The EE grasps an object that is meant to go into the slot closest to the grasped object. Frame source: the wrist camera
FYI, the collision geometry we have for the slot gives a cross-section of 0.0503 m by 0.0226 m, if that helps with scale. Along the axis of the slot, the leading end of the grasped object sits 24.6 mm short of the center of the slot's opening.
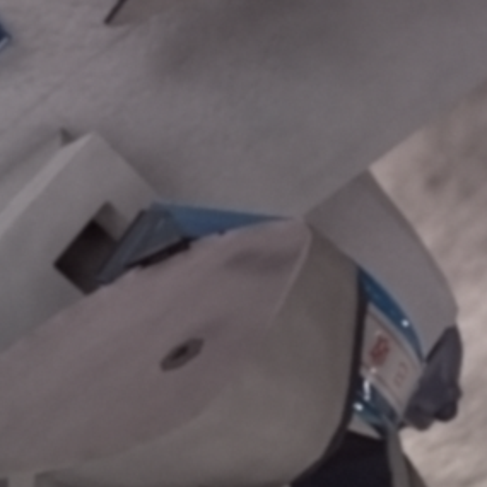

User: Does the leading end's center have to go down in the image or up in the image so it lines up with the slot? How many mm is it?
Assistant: down, 1 mm

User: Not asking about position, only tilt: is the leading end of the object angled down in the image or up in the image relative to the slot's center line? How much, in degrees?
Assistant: up, 1°

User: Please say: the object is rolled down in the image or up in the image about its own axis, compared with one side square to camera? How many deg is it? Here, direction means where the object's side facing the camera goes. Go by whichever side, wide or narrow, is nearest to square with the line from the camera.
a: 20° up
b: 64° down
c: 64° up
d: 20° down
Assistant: a

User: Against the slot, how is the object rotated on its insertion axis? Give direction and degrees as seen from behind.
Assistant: Anticlockwise 4°

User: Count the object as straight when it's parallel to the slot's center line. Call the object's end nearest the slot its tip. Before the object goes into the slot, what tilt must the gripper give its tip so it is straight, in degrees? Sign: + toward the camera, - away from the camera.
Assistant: -4°

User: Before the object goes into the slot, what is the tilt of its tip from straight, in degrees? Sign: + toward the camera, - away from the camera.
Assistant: +4°

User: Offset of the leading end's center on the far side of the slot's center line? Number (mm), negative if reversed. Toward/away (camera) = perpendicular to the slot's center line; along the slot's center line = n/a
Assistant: 0

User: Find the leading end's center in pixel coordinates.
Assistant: (189, 302)

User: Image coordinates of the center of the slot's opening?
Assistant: (147, 294)

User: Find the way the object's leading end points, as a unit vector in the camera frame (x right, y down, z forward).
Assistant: [-0.60, 0.04, 0.80]

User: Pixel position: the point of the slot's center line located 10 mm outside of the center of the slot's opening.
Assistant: (162, 298)

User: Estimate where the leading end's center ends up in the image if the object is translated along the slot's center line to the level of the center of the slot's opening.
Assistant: (146, 291)

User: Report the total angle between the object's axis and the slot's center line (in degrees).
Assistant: 4°
